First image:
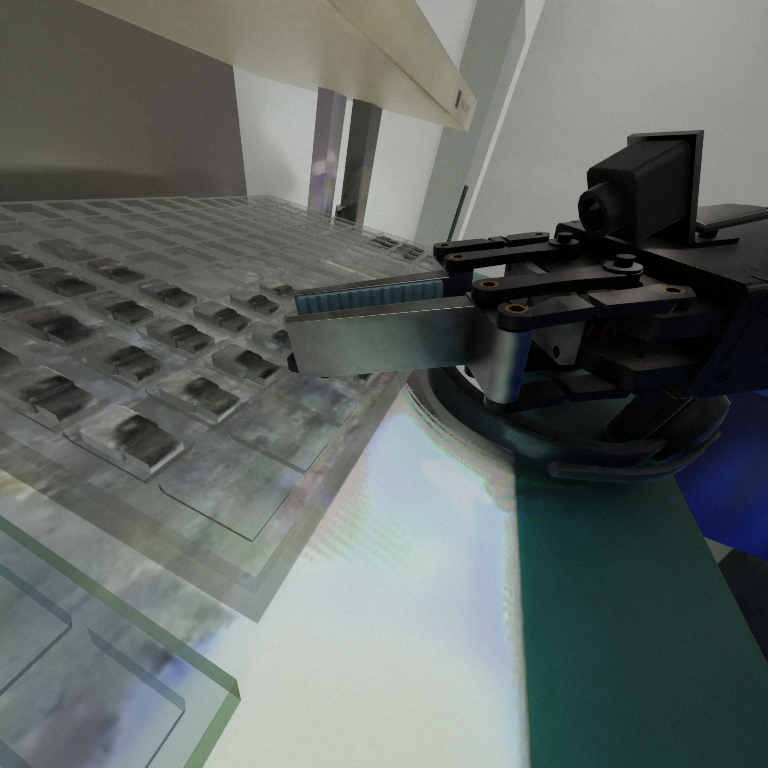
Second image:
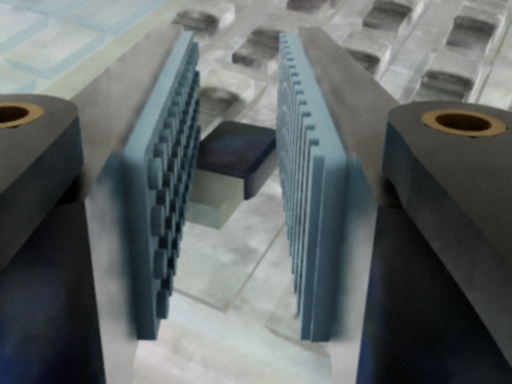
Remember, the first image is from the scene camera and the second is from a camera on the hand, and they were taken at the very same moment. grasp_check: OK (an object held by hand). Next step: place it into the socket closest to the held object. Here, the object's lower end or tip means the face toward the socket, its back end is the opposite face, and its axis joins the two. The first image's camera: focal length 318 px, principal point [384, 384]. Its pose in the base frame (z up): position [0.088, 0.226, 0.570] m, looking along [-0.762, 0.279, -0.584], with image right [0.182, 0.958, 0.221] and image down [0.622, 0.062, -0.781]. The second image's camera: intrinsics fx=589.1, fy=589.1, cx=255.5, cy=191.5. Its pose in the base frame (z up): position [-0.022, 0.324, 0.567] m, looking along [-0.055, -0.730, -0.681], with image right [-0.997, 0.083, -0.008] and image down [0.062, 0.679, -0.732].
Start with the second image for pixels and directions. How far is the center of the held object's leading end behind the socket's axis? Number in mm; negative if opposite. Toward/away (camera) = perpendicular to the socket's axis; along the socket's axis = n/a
-1.7

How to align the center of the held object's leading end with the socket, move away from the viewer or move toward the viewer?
away

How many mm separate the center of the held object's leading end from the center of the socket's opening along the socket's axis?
13.9 mm

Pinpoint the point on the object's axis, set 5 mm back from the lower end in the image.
[223, 164]

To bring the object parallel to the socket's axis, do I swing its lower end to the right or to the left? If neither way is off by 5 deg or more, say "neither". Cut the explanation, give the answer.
neither

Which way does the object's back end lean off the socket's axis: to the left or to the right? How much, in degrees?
right, 2 deg

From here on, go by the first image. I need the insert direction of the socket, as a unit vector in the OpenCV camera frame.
[-0.22, 0.78, 0.58]

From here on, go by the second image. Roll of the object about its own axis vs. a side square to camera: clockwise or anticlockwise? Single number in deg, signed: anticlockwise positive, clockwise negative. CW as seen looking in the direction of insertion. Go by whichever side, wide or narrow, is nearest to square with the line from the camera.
-26

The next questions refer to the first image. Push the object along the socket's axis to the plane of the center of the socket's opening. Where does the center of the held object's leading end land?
[322, 395]

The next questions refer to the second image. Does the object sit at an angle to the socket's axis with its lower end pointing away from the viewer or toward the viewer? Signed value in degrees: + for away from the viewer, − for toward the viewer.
-10

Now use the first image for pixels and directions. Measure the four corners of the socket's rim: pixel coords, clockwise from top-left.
[271, 391], [297, 370], [362, 398], [342, 423]

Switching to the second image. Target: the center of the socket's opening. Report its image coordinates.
[226, 230]

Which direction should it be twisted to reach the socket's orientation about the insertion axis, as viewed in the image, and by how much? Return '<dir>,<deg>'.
clockwise,5

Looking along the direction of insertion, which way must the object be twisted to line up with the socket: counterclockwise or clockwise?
clockwise

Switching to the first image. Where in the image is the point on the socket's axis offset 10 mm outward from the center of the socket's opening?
[321, 377]

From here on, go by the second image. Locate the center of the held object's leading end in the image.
[224, 187]

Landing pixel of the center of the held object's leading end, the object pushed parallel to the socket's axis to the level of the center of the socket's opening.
[227, 236]

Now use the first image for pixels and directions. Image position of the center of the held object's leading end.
[326, 370]

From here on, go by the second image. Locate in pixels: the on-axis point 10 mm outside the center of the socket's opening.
[223, 196]

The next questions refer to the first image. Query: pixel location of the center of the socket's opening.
[318, 395]

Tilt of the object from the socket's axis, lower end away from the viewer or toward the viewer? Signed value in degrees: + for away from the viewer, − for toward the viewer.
-1
